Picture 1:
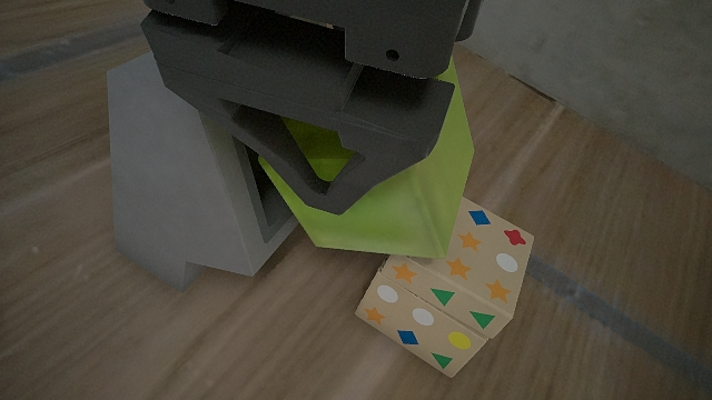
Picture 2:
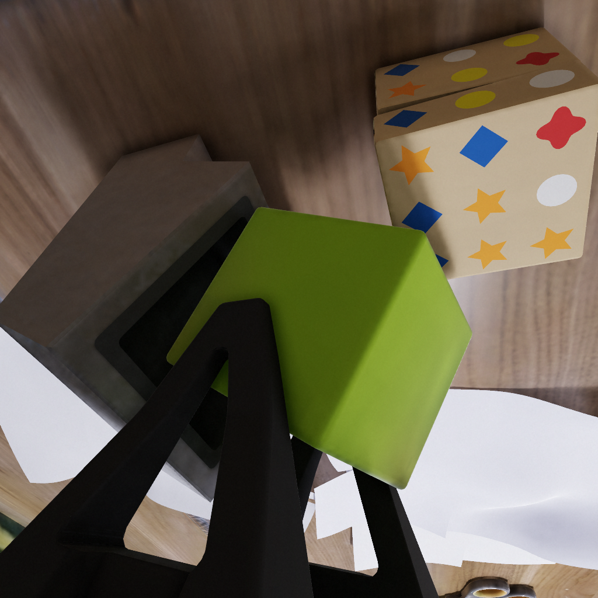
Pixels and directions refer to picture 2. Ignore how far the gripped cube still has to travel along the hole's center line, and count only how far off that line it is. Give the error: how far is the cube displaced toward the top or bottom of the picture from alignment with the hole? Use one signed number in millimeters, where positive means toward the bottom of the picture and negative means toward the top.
-9 mm

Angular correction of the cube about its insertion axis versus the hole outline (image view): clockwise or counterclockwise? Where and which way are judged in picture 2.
clockwise

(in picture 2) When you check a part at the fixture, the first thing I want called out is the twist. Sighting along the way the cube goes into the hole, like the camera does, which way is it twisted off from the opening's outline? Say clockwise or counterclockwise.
counterclockwise

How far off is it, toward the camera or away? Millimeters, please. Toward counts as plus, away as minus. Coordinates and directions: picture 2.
-5 mm

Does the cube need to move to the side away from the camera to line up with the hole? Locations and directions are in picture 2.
No

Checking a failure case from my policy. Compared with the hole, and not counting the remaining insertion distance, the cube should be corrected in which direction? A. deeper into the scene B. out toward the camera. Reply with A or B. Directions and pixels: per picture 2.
B

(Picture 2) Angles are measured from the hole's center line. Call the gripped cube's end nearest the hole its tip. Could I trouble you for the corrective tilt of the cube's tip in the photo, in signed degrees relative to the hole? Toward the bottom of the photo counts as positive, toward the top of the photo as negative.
+4°

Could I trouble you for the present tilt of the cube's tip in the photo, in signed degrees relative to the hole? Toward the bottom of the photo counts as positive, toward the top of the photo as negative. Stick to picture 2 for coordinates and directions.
-4°

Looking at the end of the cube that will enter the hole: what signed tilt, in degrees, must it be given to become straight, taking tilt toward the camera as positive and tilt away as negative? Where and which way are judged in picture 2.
3°

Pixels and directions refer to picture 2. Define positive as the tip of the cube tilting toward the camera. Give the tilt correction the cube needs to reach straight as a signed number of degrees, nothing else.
3
